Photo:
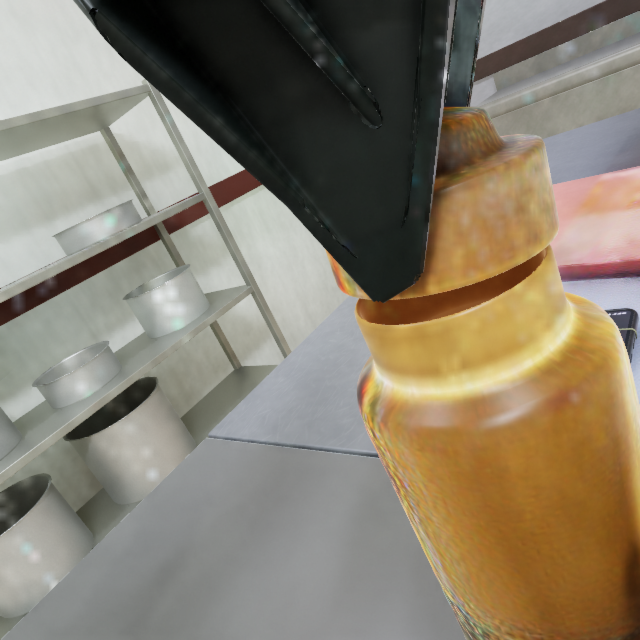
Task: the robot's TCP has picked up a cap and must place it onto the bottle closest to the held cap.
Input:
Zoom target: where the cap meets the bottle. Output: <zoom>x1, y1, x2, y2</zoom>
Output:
<zoom>250, 50, 640, 440</zoom>
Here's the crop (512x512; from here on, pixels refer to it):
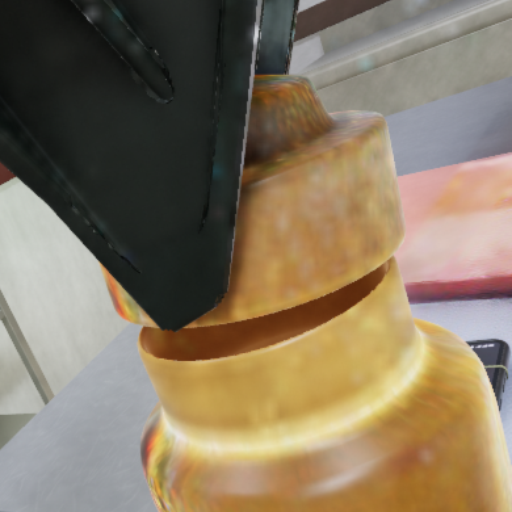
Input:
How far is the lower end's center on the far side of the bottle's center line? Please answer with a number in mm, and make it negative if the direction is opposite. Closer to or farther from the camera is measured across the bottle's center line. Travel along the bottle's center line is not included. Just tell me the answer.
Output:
4.9
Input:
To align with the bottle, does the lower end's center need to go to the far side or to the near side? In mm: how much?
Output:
Near side, 4.9 mm
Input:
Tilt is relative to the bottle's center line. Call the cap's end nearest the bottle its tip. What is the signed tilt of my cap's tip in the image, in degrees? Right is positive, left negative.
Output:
-4.8°
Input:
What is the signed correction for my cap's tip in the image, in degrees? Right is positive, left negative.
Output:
4.8°
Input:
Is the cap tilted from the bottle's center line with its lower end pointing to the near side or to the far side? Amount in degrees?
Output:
Far side, 0.3 deg
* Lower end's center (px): [249, 264]
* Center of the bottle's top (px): [255, 295]
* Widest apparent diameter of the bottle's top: 275 px
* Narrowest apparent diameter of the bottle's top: 94 px
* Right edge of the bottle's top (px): [390, 247]
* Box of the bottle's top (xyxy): [135, 237, 395, 364]
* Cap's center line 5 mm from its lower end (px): [243, 241]
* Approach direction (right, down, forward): [0.40, 0.85, 0.34]
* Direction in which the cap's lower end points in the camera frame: [0.33, 0.87, 0.36]
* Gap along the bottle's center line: 4.8 mm
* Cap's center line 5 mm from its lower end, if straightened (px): [241, 241]
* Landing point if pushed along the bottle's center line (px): [257, 285]
